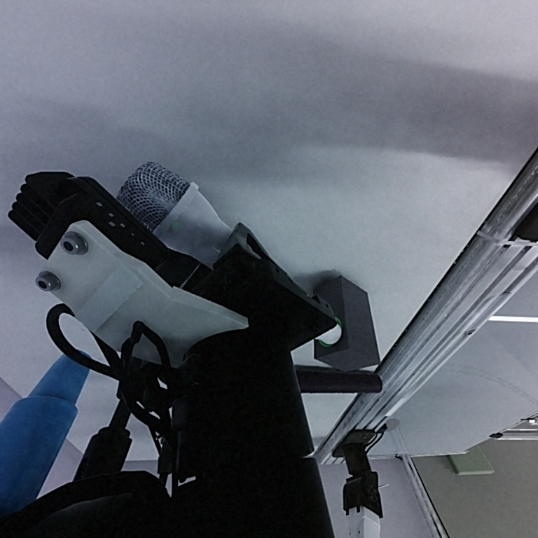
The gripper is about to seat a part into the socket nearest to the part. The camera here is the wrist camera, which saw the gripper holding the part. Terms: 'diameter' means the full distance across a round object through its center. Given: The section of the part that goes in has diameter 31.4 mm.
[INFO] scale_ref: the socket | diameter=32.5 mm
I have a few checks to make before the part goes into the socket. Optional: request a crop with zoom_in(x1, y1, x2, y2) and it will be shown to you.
zoom_in(280, 270, 380, 370)
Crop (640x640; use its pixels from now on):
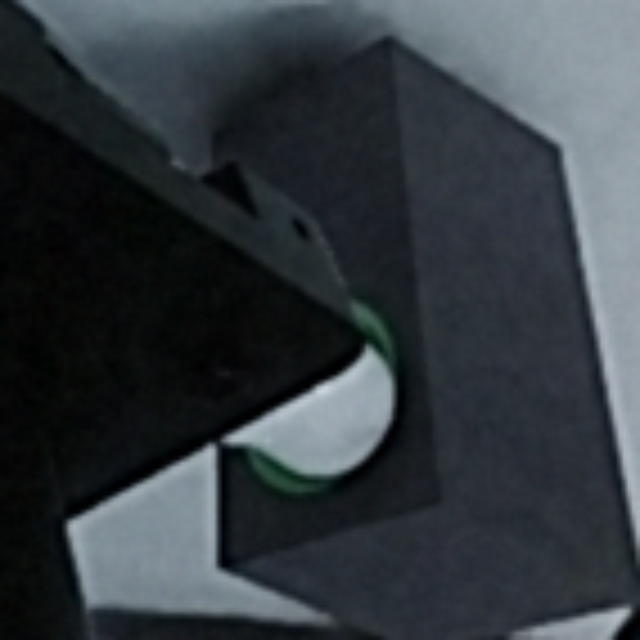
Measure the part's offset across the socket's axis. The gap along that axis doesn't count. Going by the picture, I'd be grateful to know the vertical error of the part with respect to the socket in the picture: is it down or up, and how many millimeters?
Down, 1 mm
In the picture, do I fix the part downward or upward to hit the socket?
Fix it upward in the picture.
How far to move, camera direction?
9 mm away from the camera.
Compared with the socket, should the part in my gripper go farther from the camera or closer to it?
It should go farther from the camera.
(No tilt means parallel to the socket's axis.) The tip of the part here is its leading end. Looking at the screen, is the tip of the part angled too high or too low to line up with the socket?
Too low
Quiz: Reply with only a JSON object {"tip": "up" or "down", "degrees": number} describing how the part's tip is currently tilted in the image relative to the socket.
{"tip": "down", "degrees": 7}
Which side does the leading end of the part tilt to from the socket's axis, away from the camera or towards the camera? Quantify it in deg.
Away, 6°
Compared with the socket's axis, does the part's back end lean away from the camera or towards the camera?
Towards
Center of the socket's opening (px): (315, 393)
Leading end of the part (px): (331, 409)
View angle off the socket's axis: 47°
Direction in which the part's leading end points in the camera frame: [0.68, 0.55, 0.48]
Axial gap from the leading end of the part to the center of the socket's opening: 4 mm
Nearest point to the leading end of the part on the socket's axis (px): (301, 386)
